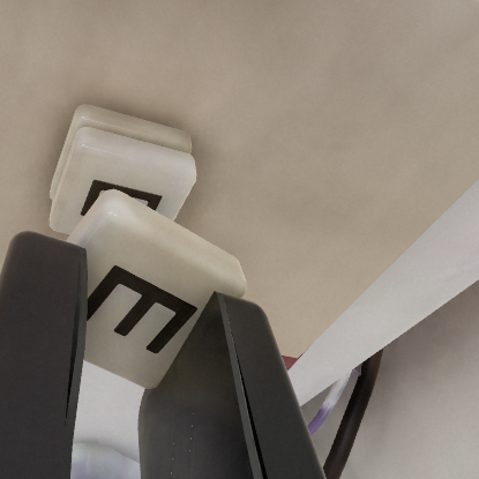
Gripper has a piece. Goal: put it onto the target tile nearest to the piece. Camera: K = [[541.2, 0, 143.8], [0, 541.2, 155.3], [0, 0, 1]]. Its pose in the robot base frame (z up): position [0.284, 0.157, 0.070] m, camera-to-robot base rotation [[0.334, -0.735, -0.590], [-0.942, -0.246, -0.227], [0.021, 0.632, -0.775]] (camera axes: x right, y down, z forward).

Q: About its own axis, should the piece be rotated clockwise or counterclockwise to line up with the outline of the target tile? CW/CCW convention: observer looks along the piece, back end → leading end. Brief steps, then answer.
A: Across its leading end, its midline runs from [61, 245] to [195, 315]
Matched to the target tile, that would run from [51, 262] to [206, 299]
So it's rolled about 16° clockwise
Answer: counterclockwise
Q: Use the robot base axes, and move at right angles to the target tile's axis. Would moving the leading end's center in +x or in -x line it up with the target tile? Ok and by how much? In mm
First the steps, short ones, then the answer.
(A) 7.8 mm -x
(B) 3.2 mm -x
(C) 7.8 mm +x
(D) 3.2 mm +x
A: Move right ≈ -1.6 mm, along [0.31, -0.95, 0.00]
Move away from the camera ≈ 7.7 mm, along [-0.95, -0.31, 0.00]
x: -1.6 × 0.31 + 7.7 × -0.95 = -7.8 mm
Answer: A
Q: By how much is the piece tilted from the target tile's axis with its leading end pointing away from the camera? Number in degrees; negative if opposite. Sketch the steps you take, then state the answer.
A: If it were straight, the piece would be seen about 52° from end-on
It's seen about 39° from end-on
Its back end leans 52 - 39 = 13° toward the camera, so its leading end points away from the camera
Answer: 13
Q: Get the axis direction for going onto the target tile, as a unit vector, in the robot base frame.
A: [0.00, 0.00, -1.00]
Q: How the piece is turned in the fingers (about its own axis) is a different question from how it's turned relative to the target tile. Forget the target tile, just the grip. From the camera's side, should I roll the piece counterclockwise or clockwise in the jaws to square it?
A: counterclockwise
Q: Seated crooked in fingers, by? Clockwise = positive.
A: +12°
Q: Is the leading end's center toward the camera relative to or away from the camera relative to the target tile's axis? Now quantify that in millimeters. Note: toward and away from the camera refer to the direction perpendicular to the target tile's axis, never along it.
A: toward, 7.7 mm
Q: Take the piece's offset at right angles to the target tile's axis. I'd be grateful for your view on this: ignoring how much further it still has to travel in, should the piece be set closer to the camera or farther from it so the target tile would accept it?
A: farther
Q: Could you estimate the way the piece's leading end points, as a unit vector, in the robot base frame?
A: [-0.24, -0.04, -0.97]
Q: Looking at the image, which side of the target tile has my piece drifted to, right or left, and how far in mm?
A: Right, 1.6 mm
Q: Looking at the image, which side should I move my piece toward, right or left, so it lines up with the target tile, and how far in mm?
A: Left, 1.6 mm
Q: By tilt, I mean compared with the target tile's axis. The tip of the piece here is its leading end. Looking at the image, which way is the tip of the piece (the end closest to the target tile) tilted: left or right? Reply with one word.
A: left
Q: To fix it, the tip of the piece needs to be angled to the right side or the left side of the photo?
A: It needs to be angled to the right side.
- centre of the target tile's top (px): [120, 205]
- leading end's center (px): [131, 281]
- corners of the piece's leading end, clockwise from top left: [108, 182], [245, 261], [150, 364], [18, 301]
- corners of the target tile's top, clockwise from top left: [76, 143], [201, 176], [156, 256], [45, 232]
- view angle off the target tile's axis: 44°
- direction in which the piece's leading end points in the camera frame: [-0.06, -0.43, 0.90]
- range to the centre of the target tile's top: 8.5 cm
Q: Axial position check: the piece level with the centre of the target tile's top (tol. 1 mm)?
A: no
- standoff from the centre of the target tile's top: 20.7 mm
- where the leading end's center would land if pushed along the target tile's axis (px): [131, 168]
